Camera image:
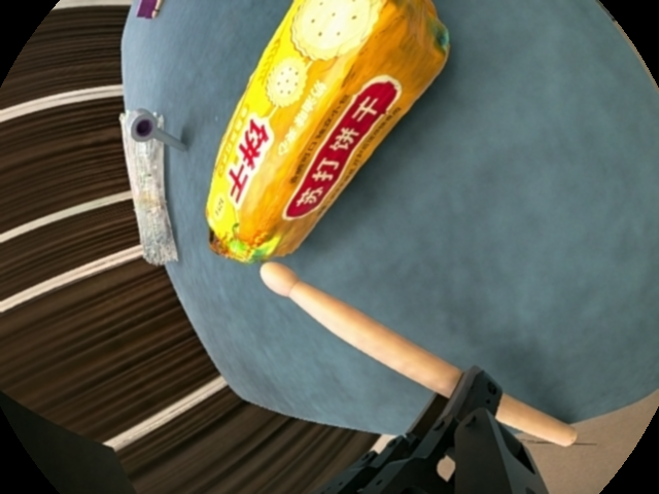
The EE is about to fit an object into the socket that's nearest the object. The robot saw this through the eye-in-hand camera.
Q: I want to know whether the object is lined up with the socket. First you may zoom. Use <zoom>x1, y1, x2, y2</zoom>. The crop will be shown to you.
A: <zoom>30, 110, 320, 400</zoom>
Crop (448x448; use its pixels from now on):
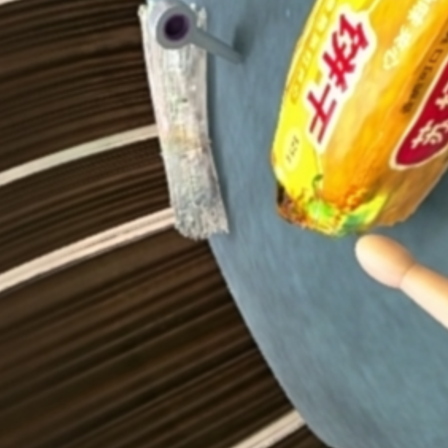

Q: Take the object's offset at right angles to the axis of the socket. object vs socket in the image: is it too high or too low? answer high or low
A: low

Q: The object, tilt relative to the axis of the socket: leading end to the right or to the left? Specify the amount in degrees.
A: Left, 11 degrees

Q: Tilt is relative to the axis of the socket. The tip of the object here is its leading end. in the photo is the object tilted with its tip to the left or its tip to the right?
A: left
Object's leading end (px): (359, 241)
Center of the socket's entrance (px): (176, 27)
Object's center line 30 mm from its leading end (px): (436, 294)
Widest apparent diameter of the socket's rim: 26 px
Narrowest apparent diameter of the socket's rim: 21 px
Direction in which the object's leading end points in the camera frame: [-0.84, -0.51, 0.18]
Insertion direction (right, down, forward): [-0.73, -0.58, 0.36]

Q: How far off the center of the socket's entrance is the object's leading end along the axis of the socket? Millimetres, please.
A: Hard to tell from this far: roughly 233 to 265 mm. A closer look would help.
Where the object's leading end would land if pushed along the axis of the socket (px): (176, 35)
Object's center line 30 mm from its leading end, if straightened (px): (424, 304)
